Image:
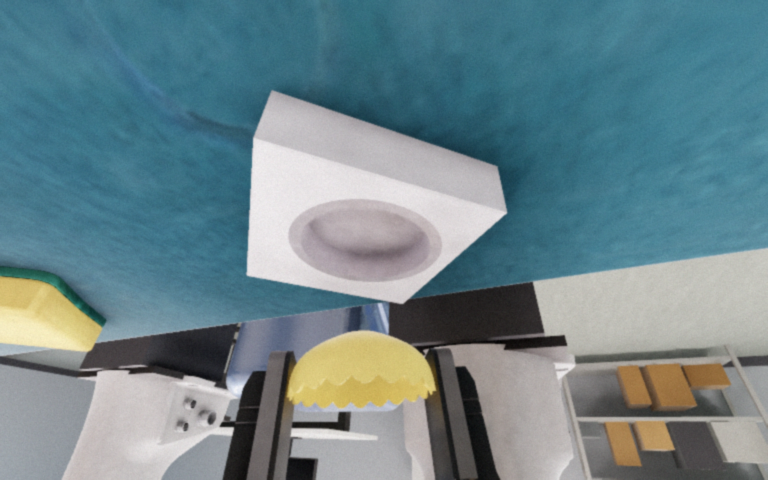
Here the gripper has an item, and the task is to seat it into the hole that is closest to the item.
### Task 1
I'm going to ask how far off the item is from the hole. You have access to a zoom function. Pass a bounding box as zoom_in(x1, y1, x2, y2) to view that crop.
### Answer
zoom_in(210, 160, 510, 460)
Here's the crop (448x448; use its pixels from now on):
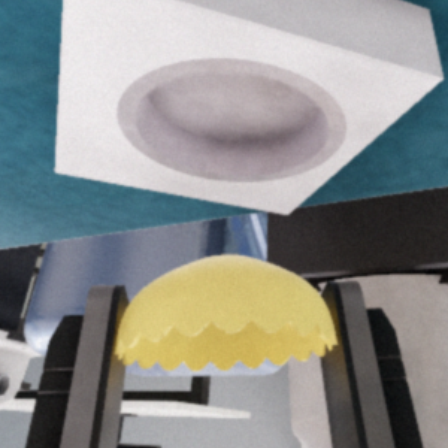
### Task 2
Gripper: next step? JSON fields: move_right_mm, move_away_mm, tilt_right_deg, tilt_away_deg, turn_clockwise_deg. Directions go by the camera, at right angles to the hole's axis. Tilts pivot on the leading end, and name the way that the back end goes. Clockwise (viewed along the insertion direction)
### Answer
{"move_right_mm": -0.8, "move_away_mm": -12.2, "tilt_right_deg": -6, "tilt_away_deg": 1, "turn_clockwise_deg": 0}
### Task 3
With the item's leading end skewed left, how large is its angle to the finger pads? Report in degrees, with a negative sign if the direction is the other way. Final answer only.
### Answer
+1
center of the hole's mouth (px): [232, 132]
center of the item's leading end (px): [225, 265]
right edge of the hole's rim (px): [327, 139]
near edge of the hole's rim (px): [236, 71]
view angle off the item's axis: 72 degrees
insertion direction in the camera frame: [0.04, -0.84, 0.55]
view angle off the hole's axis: 58 degrees
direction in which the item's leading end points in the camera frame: [-0.06, -0.83, 0.56]
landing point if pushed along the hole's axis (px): [233, 155]
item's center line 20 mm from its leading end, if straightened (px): [218, 356]
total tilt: 6 degrees
